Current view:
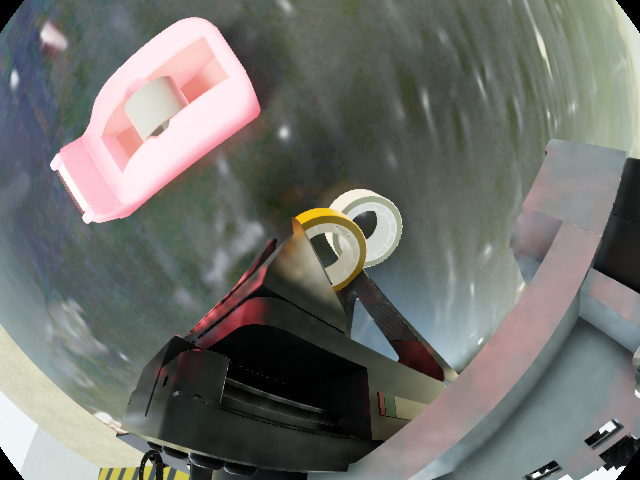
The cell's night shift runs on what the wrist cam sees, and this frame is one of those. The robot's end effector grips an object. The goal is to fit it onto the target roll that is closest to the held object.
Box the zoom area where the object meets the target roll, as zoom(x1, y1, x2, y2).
zoom(170, 80, 460, 370)
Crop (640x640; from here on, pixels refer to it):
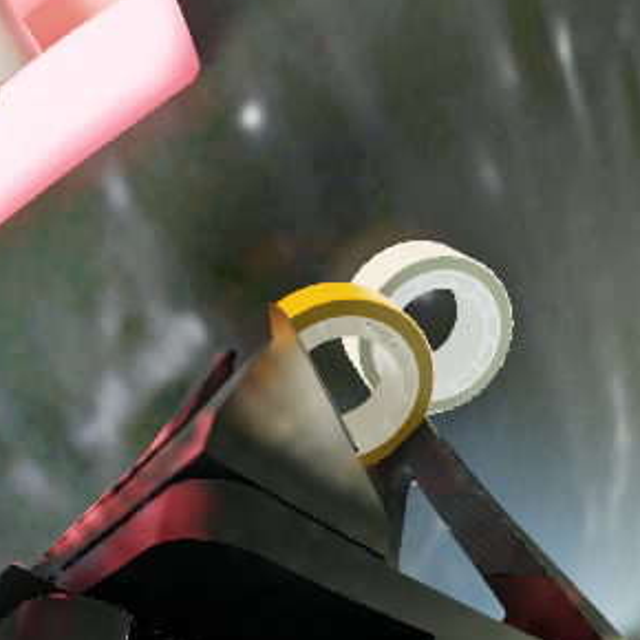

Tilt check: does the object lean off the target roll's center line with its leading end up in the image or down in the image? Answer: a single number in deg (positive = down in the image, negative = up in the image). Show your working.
Leading end at (331, 369)
10 mm back along its center line: (341, 387)
If it were straight, that would be at (341, 387)
The difference has a component of 0.3 px down in the image
At about 4.12 px/mm, that's 0.3 / 4.12 = 0.1 mm
Its back end leans asin(0.1 / 10) = 1° that way, so its leading end points up in the image
Final answer: -1

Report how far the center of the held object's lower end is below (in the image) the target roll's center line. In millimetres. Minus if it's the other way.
5.4

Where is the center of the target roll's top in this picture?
(438, 338)

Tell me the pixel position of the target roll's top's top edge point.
(444, 253)

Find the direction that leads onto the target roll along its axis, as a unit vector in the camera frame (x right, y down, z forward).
[-0.21, -0.36, 0.91]

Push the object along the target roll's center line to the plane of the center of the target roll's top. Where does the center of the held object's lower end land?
(330, 368)

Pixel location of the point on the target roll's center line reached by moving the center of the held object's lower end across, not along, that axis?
(440, 339)
